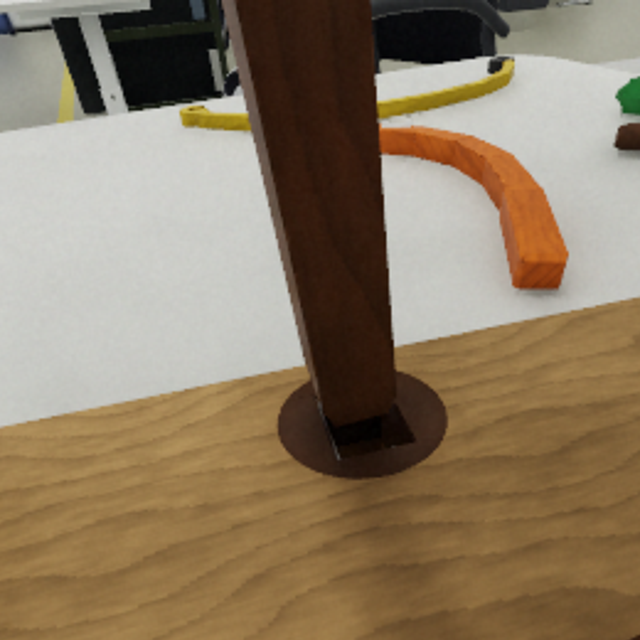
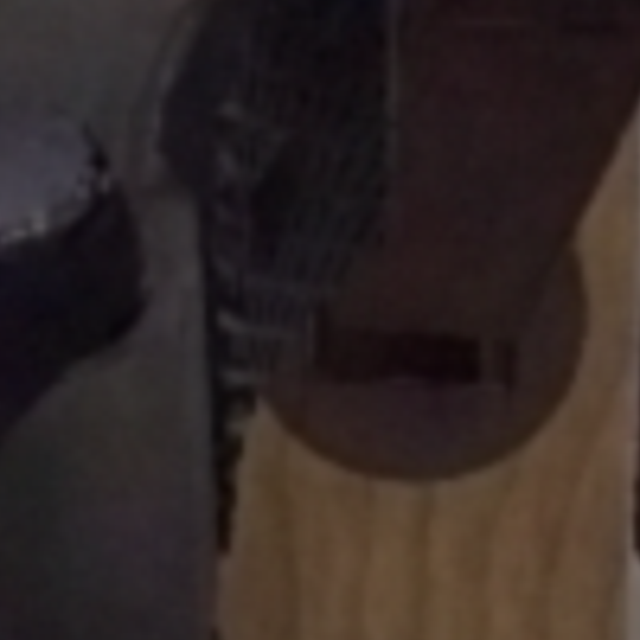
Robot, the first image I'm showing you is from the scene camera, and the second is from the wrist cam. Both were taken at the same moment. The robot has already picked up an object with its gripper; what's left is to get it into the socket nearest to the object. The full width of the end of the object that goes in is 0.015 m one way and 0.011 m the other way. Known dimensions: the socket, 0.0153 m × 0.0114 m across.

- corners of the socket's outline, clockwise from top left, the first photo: (315, 395), (381, 381), (412, 440), (338, 457)
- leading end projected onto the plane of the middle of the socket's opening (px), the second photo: (420, 289)
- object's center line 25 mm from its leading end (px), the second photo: (461, 174)
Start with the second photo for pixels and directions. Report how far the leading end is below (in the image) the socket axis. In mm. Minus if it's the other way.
-1.4
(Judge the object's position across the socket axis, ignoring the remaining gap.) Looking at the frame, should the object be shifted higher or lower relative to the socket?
Lower
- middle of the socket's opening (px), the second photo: (412, 306)
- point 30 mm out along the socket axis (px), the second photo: (444, 215)
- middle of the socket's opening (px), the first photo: (361, 416)
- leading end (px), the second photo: (424, 278)
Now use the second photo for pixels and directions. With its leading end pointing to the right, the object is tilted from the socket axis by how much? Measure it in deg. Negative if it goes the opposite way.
-1
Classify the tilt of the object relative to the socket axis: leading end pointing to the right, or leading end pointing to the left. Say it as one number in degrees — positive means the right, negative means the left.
-1
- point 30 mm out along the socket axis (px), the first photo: (353, 222)
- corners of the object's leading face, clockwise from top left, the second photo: (342, 213), (512, 228), (507, 345), (333, 330)
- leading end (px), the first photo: (351, 396)
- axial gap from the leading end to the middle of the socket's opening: 4.0 mm
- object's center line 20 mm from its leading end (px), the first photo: (331, 273)
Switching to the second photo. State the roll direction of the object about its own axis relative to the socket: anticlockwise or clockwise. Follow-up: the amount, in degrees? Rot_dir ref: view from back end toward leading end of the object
0°
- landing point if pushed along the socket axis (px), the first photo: (352, 416)
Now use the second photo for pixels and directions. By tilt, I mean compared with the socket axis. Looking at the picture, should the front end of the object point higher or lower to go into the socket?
higher
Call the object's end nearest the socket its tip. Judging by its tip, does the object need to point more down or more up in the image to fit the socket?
up
